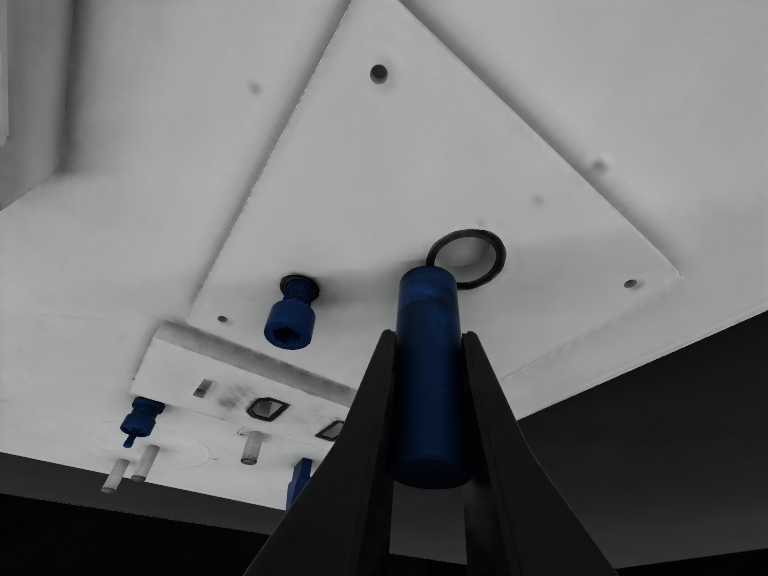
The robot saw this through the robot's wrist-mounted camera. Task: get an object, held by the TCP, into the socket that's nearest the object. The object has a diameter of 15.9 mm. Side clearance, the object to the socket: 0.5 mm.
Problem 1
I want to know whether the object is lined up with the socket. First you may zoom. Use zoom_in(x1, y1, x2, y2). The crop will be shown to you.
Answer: zoom_in(230, 160, 600, 530)
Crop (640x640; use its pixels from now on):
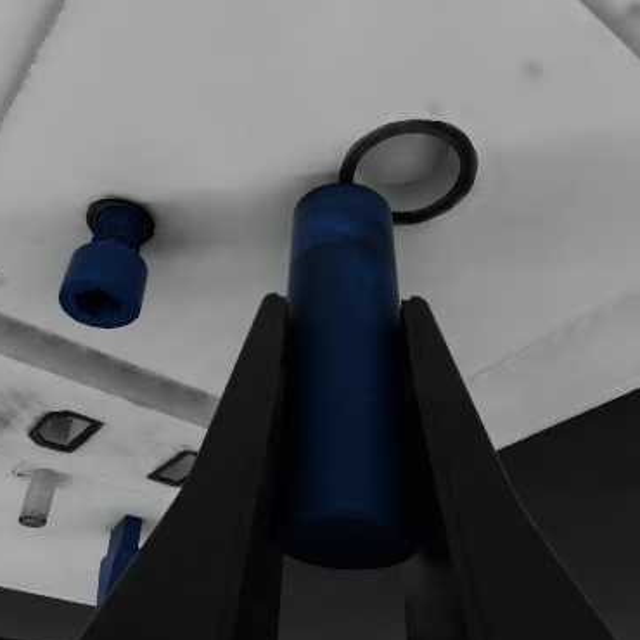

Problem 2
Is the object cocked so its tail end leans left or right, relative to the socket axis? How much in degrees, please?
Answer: left, 3 deg

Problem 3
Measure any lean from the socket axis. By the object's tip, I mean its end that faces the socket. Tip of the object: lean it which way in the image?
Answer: Left

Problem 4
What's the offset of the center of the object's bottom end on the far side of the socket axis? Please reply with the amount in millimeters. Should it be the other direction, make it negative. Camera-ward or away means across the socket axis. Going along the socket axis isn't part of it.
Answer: 3

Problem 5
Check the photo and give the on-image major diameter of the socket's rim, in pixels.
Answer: 109 px

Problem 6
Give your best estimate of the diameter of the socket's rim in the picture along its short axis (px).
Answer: 79 px

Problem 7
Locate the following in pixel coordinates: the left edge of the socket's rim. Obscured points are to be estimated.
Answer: (353, 184)

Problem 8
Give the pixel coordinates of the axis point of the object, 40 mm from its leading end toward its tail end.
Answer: (343, 456)

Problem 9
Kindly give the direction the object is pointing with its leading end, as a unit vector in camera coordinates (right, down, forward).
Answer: [0.08, -0.69, 0.72]

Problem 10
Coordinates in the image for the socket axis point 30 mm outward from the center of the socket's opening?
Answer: (439, 329)

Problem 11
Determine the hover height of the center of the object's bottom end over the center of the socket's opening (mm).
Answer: 4 mm

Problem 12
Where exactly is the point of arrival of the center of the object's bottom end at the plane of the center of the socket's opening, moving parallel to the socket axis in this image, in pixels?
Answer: (340, 199)
